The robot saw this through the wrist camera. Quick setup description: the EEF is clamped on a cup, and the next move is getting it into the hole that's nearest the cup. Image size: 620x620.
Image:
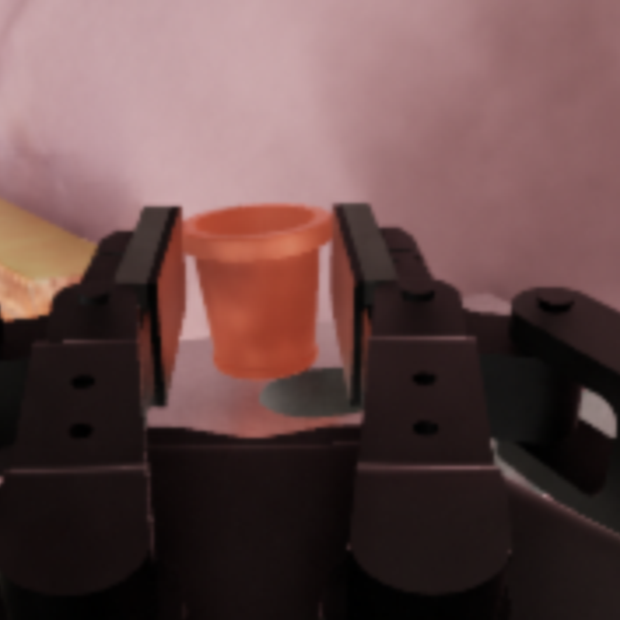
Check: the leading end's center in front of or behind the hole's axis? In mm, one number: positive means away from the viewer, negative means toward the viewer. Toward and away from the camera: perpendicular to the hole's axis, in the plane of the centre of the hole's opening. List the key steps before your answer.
Leading end at [266, 359], hole at [327, 390]
Gap along the axis ≈ 6.3 mm
Pushed straight in, it lands at [268, 388]
Its miss has a component of 8.1 px away from the viewer
Scale that way ≈ 1.8 px/mm
Offset = 8.1 / 1.8 = 4.5 mm
=> 4.5
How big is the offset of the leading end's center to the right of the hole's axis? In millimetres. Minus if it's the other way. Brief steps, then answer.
Leading end at [266, 359], hole at [327, 390]
Gap along the axis ≈ 6.3 mm
Pushed straight in, it lands at [268, 388]
Its miss has a component of 58.2 px to the left
Scale that way ≈ 5.03 px/mm
Offset = 58.2 / 5.03 = 11.6 mm
=> -11.6
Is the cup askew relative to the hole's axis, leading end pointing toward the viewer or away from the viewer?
Away
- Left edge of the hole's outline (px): [258, 397]
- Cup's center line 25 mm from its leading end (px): [256, 242]
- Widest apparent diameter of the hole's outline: 137 px
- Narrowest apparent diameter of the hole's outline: 50 px
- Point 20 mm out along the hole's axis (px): [319, 295]
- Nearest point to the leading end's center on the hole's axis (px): [325, 361]
